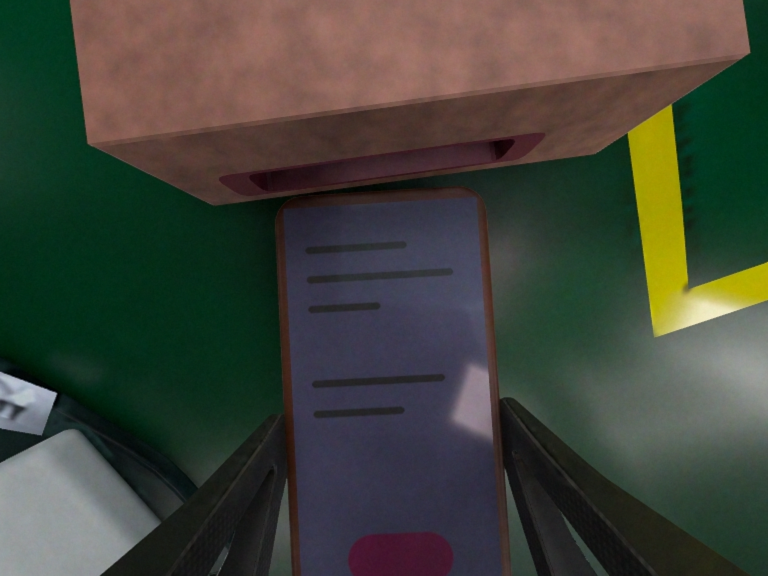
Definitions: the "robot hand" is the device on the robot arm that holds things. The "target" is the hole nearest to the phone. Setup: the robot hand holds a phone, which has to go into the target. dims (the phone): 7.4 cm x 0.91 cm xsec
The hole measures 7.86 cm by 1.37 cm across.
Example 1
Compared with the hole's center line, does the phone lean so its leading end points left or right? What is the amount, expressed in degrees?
Right, 4°

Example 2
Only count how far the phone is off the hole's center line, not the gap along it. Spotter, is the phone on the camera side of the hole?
No

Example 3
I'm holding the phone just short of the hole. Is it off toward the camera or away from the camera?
It's off away from the camera.

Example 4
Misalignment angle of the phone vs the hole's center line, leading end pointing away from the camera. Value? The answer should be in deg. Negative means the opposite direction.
1

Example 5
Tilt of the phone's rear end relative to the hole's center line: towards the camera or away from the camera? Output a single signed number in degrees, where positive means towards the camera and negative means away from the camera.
1

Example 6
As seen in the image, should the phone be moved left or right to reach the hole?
Right

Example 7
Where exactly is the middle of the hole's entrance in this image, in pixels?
(381, 167)

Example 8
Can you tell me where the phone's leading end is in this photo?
(378, 193)

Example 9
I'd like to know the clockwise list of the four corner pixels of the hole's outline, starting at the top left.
(243, 175), (519, 137), (499, 160), (265, 192)

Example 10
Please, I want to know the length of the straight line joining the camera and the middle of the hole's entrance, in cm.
9.2 cm

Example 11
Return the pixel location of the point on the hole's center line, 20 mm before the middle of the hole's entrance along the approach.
(390, 231)

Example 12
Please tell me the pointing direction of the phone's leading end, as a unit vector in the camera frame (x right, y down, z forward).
[-0.06, -1.00, 0.03]

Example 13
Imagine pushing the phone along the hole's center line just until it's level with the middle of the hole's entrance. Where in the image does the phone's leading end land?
(377, 185)

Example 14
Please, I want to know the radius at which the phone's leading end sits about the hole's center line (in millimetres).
14.2 mm

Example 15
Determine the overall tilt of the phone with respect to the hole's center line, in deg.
4°
